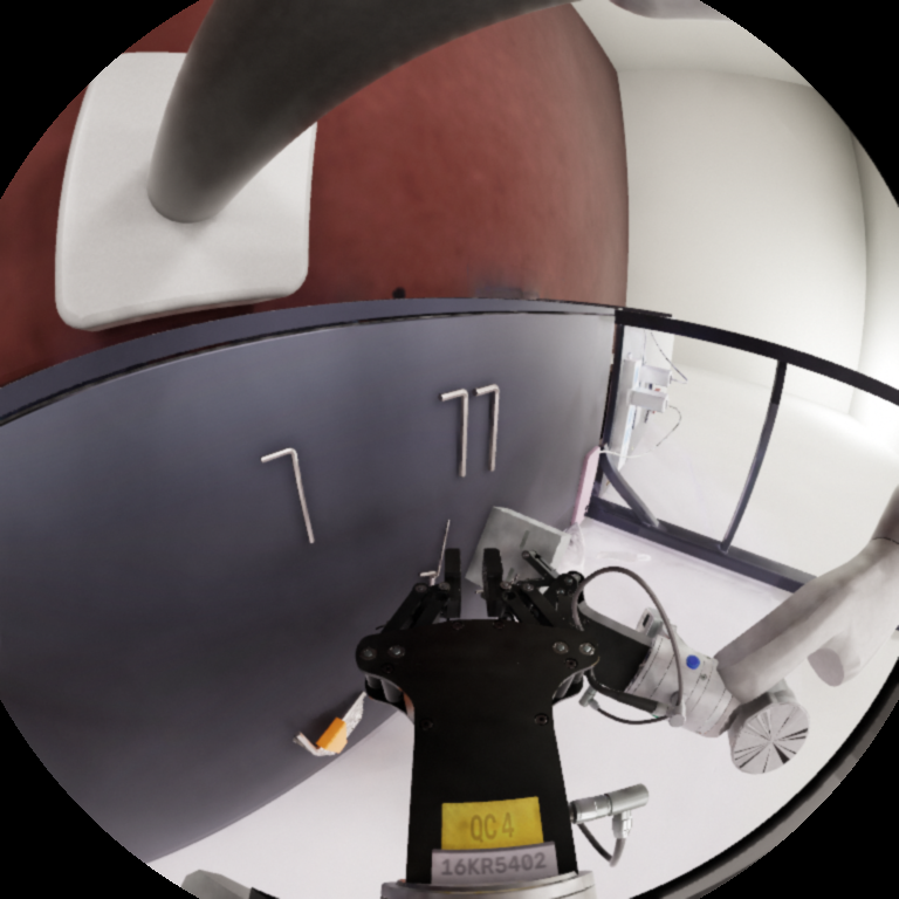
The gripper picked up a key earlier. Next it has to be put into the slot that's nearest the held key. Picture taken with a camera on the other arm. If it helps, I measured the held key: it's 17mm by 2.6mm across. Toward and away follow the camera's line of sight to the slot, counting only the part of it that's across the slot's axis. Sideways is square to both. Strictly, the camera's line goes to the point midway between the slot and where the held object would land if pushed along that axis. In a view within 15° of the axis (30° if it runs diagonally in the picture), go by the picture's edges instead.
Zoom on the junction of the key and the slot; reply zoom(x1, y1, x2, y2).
zoom(460, 490, 580, 610)
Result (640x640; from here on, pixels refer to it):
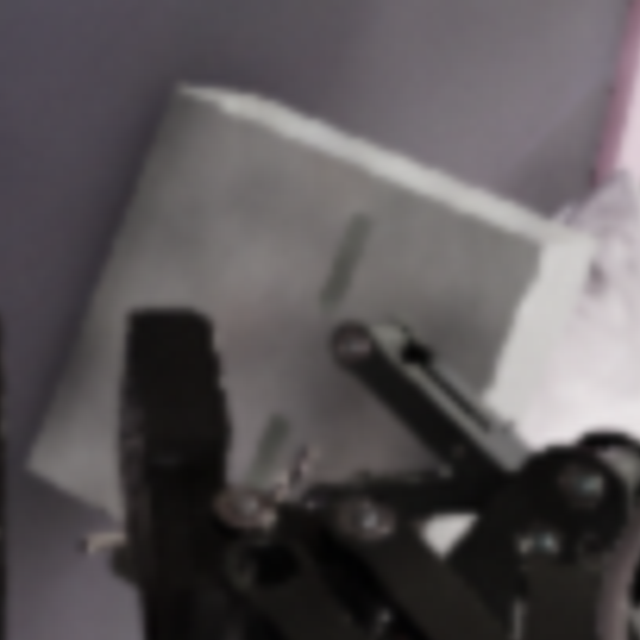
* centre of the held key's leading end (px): (287, 483)
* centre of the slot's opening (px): (262, 464)
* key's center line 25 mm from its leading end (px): (215, 494)
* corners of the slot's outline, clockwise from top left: (272, 412), (292, 422), (252, 515), (233, 504)
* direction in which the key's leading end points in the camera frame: [0.62, 0.23, 0.75]
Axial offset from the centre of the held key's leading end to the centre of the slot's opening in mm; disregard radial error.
Unclear at this size: about 0 to 24 mm. A closer look would settle it.
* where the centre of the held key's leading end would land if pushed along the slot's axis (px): (294, 481)
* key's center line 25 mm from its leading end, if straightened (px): (226, 502)
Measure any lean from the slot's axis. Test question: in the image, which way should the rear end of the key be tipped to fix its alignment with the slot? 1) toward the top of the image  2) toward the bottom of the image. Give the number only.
2
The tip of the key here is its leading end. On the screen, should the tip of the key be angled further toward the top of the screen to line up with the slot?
Yes
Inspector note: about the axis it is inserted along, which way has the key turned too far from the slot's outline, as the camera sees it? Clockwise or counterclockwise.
clockwise
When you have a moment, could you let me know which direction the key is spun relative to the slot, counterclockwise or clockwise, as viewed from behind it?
Clockwise
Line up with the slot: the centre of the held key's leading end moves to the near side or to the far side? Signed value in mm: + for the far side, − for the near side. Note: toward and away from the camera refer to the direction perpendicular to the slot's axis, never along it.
5.1
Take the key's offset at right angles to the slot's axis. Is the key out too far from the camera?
No
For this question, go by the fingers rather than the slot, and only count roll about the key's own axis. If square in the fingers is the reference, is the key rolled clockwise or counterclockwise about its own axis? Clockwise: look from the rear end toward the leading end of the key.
clockwise
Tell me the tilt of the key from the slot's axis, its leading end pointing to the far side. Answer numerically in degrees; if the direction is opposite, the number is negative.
-3
